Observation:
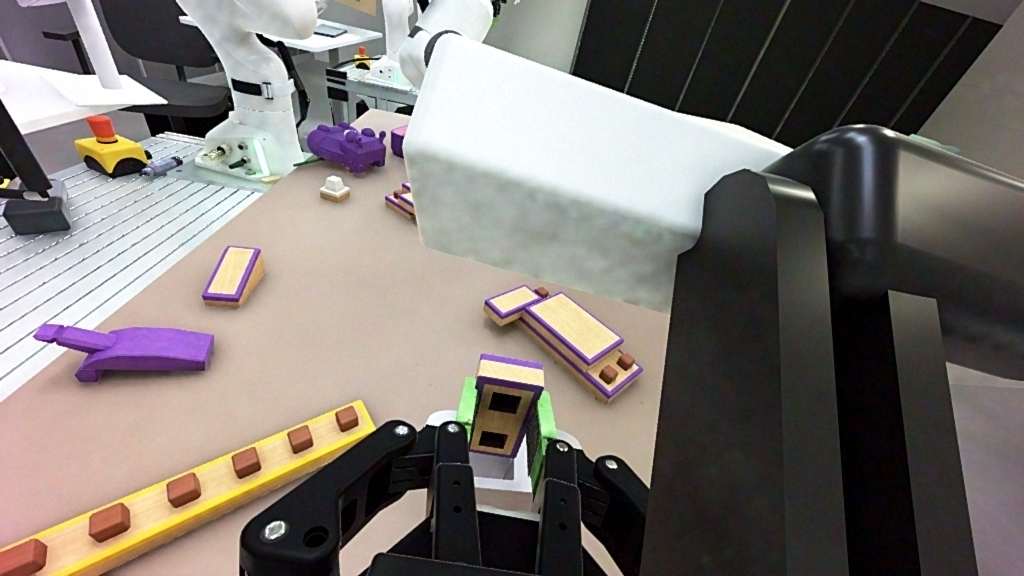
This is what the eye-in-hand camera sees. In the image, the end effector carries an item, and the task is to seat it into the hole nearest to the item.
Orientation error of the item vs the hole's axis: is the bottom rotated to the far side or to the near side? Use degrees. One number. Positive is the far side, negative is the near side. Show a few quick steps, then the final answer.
If it were straight, the item would be seen about 32° from end-on
It's seen about 32° from end-on
Its tail end leans 32 - 32 = 0°
Final answer: 0

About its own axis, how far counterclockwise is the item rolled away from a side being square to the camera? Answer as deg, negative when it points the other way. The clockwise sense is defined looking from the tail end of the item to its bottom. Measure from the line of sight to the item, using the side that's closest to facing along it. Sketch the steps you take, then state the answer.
Across its bottom, its midline runs from (462, 438) to (516, 446)
Square to the camera, that would run from (463, 434) to (515, 451)
So it's rolled about 11° counterclockwise
Final answer: 11

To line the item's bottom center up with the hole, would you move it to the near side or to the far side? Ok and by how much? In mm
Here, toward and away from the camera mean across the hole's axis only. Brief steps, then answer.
Bottom at (489, 442), hole at (488, 463)
Gap along the axis ≈ 37.0 mm
Pushed straight in, it lands at (480, 474)
Its miss has a component of 13.1 px to the near side
Scale that way ≈ 1.53 px/mm
Offset = 13.1 / 1.53 = 8.6 mm
Final answer: Far side, 8.6 mm

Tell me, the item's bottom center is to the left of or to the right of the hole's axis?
Left

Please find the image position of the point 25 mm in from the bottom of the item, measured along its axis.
(497, 417)

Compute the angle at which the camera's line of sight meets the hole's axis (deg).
29°

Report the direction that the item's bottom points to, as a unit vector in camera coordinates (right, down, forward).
[-0.21, 0.79, 0.58]

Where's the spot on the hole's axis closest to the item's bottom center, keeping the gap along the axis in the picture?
(498, 431)
